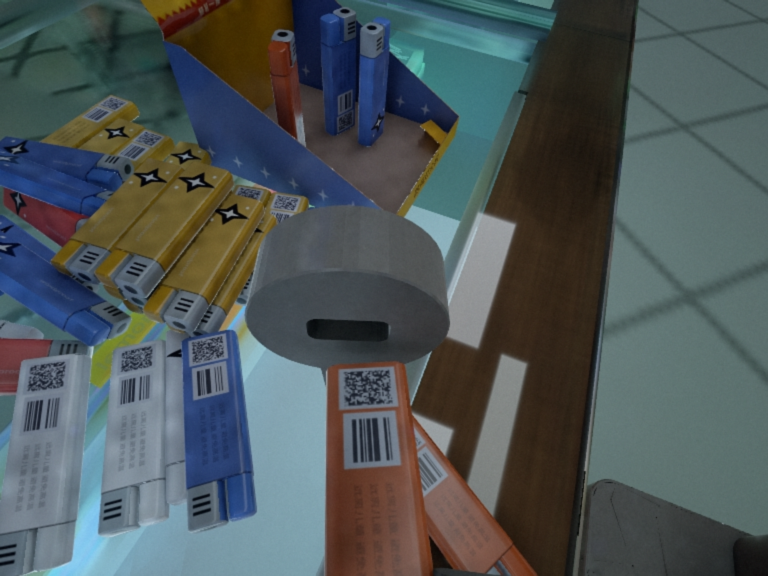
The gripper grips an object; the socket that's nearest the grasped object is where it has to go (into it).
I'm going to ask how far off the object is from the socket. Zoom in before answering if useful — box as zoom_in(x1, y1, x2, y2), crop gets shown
zoom_in(190, 236, 530, 576)
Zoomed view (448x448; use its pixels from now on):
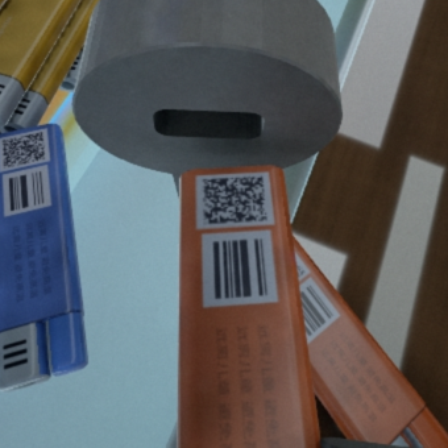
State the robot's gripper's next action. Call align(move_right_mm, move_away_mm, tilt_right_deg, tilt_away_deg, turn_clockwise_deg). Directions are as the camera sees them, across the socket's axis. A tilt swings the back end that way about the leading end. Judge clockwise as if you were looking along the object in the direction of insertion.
align(-6.1, -8.5, -4, 8, 2)
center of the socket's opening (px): (208, 124)
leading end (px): (232, 179)
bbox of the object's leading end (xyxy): [180, 164, 283, 194]
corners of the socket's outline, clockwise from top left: (151, 108), (265, 113), (260, 139), (155, 135)
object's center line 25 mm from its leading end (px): (238, 281)
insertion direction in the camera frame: [0.00, -0.82, 0.57]
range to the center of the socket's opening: 13.4 cm
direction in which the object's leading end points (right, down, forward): [-0.08, -0.73, 0.68]
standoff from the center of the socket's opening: 10 mm
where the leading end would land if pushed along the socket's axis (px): (233, 141)
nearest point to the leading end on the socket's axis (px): (206, 163)
